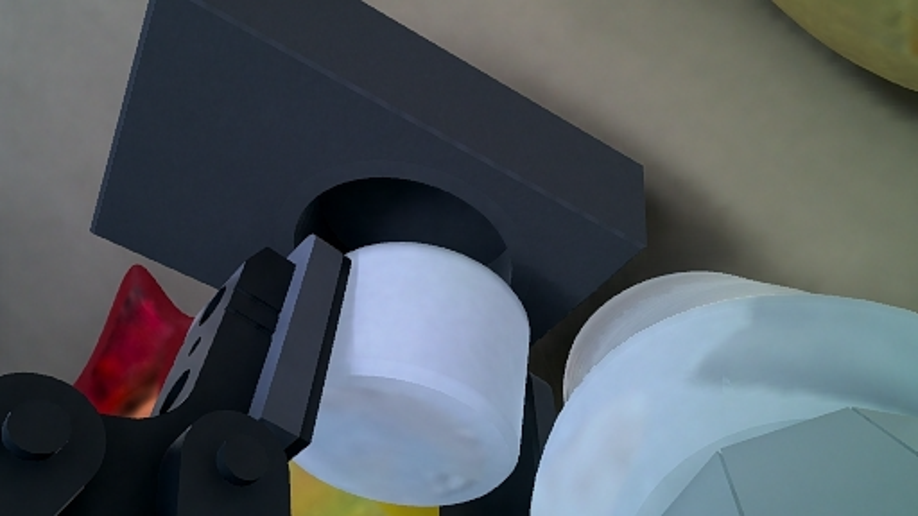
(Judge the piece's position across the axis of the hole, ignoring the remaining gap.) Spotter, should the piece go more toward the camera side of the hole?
Yes
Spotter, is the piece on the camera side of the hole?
No
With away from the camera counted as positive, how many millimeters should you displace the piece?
-2.6 mm
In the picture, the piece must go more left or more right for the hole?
More left
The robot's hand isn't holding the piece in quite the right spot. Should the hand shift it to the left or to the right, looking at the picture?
It should shift it to the left.
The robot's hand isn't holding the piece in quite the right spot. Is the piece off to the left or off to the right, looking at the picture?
It's off to the right.
